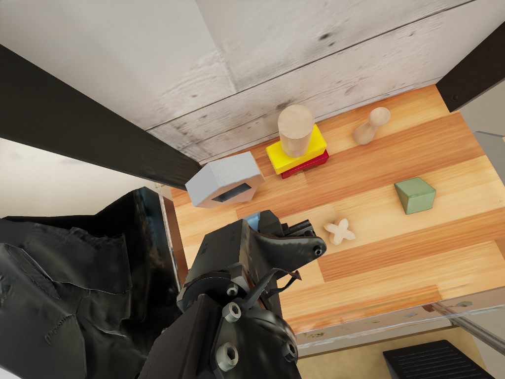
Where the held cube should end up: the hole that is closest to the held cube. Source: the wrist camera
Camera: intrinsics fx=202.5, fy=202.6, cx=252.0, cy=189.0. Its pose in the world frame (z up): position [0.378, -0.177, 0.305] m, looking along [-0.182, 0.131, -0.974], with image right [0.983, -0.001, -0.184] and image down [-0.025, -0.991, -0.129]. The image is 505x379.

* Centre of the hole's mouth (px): (232, 193)
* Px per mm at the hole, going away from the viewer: 0.2
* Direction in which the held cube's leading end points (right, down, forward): [-0.41, -0.91, 0.01]
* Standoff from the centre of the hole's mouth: 27 mm
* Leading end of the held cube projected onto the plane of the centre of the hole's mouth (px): (232, 192)
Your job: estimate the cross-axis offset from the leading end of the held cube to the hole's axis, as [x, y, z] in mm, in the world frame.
[-0.9, -0.4, -4.8]
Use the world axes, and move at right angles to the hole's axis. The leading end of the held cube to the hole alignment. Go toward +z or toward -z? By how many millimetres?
Unclear from this view: somewhere between 15 mm -z and 1 mm -z. I'd look again from closer, or from another side.
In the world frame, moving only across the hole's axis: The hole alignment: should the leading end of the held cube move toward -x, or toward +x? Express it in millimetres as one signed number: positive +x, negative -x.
-1
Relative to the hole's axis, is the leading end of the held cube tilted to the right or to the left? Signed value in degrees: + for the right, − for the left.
-0.4
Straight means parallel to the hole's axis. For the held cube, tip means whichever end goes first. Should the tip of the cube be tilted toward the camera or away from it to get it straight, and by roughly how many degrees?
Away from the camera, 10.5°
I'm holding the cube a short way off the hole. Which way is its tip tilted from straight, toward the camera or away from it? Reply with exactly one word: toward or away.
toward
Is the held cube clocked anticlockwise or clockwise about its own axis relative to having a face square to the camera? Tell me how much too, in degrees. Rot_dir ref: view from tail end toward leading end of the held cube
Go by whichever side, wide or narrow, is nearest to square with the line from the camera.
12.6° anticlockwise
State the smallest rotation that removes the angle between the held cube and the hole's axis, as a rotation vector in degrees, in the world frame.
[-9, -4, 2]
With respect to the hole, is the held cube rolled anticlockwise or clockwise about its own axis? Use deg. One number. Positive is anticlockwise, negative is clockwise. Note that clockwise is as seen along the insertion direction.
0.9
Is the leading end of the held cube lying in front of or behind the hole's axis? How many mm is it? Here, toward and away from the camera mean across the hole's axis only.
Hard to tell from this view: somewhere between 14 mm in front and 4 mm behind. A closer look or another angle would help.
